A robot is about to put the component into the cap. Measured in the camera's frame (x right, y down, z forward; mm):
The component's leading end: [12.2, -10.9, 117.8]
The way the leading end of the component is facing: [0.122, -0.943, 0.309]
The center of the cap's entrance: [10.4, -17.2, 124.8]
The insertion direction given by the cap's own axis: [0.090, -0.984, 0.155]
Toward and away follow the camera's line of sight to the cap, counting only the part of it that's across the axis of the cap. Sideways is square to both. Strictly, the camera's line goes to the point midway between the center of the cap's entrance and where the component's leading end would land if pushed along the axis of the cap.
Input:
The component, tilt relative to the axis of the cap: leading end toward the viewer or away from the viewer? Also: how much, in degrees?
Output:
9.2° away
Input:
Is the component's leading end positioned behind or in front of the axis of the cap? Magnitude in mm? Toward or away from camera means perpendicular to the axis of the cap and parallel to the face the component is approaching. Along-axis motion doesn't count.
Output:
5.8 mm in front
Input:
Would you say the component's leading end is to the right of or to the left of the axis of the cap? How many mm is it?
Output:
2.8 mm right
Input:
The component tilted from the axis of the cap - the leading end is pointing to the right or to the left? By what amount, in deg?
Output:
1.2° right
